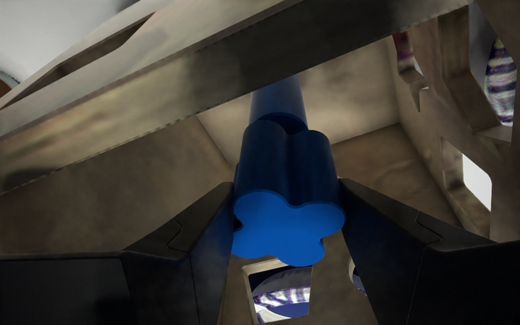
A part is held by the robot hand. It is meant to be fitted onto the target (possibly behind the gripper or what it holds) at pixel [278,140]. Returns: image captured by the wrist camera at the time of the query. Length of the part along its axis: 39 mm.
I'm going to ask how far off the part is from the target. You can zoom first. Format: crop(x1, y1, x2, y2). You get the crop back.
crop(180, 80, 390, 290)
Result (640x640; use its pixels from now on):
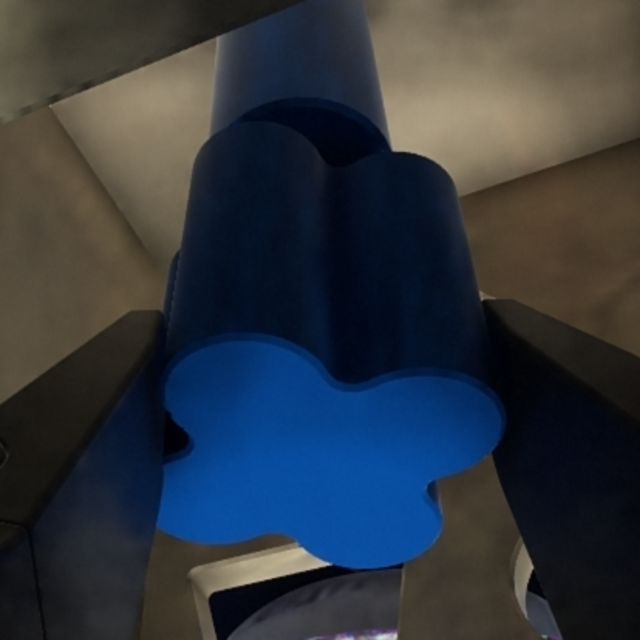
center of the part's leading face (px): [307, 241]
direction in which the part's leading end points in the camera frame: [0.04, -0.64, 0.77]
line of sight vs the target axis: 36 degrees
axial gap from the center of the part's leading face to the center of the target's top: 13 mm
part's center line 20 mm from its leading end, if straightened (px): [313, 342]
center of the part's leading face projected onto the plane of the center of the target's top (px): [304, 185]

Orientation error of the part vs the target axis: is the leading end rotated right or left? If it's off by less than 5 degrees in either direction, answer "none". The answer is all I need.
none

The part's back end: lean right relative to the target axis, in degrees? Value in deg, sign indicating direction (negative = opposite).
-2

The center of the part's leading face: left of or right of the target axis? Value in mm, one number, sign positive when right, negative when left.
1

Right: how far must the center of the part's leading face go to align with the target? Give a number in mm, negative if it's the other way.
-1

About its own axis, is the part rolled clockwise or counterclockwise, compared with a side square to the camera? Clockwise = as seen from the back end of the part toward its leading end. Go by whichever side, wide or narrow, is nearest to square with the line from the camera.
clockwise

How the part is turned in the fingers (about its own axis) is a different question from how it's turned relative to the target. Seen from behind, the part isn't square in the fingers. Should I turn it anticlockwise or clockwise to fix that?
anticlockwise

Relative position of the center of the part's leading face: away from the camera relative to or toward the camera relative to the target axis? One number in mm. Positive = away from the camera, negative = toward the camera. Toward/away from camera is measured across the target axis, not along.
1
